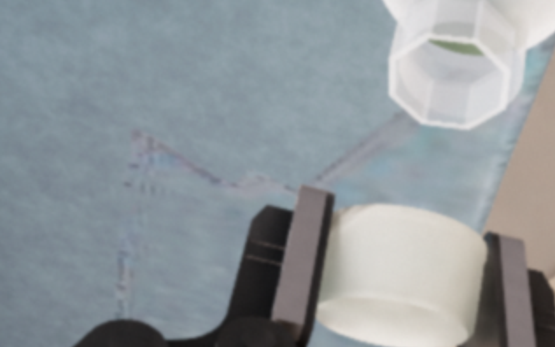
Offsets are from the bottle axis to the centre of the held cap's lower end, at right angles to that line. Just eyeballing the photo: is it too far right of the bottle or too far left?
It's too far left.

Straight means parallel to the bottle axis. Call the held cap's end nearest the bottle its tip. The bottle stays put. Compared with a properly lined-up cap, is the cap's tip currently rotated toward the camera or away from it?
The tip is rotated 17° toward the camera.

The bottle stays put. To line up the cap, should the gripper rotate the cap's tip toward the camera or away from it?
Rotate the tip 17° away from the camera.

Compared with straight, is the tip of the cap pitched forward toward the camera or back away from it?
The tip is pitched forward toward the camera.

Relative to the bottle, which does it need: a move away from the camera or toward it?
toward

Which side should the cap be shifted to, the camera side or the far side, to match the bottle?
The camera side, 13.3 mm.
